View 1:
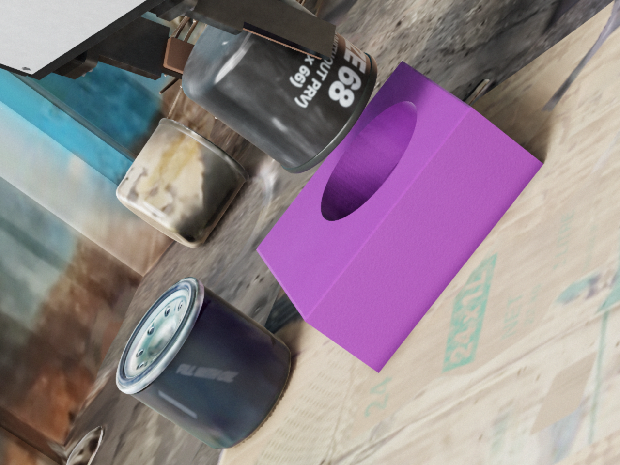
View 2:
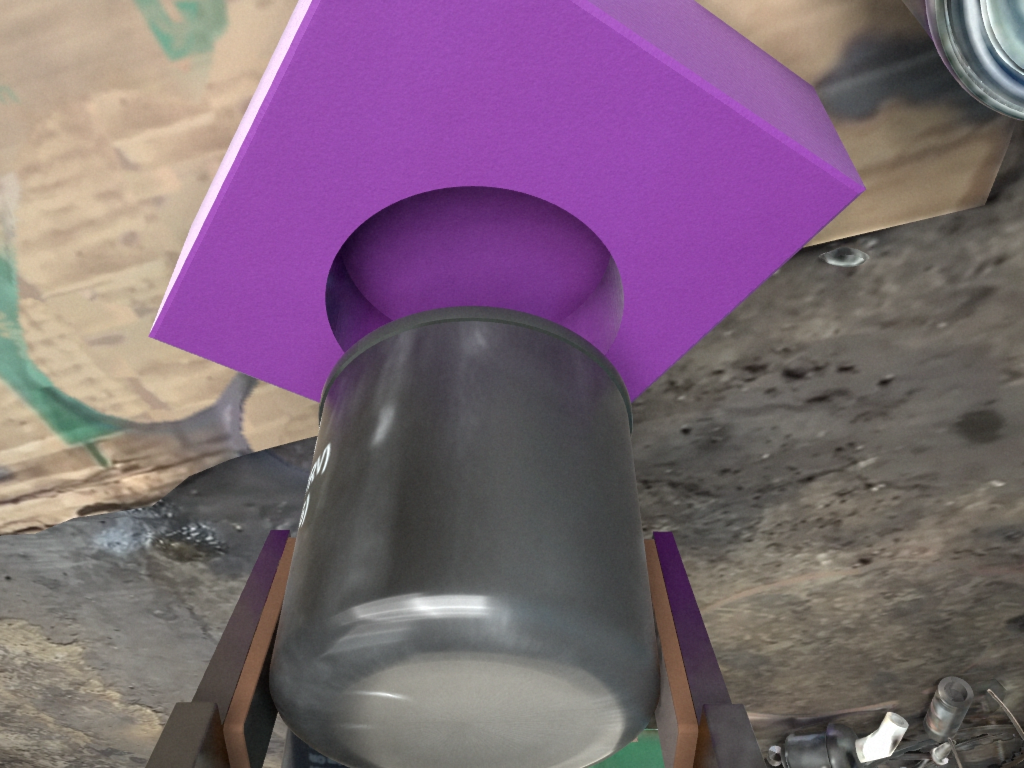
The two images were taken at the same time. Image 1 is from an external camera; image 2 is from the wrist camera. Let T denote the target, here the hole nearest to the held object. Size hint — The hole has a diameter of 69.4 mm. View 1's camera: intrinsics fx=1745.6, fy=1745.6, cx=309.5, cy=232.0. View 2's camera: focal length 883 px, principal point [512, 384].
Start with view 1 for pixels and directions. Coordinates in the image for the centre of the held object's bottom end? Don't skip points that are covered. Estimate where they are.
[332, 116]
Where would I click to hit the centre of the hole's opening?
[368, 160]
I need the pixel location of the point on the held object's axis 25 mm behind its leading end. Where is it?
[292, 86]
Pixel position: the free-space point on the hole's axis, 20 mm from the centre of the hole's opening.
[336, 136]
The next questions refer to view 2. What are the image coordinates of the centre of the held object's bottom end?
[476, 418]
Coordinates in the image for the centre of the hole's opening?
[475, 312]
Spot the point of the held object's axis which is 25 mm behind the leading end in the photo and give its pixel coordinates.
[473, 510]
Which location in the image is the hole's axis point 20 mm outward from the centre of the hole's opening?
[474, 373]
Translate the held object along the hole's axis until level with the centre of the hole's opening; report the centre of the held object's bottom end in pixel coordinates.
[477, 337]
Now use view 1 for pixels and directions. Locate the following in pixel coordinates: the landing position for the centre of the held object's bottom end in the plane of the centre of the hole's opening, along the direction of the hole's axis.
[373, 147]
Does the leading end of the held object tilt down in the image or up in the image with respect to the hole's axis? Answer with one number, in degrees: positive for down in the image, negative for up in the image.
-1
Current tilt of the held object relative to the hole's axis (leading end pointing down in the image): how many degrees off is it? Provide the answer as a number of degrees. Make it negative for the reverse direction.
-1
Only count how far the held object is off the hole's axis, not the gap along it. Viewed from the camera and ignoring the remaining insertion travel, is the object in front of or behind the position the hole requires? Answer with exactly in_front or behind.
behind
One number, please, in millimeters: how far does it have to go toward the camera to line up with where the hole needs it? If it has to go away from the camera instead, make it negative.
+4.4 mm
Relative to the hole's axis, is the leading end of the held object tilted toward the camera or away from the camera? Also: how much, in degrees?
Away, 2°
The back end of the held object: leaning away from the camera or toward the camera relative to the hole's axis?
Toward
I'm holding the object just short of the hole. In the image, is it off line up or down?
up
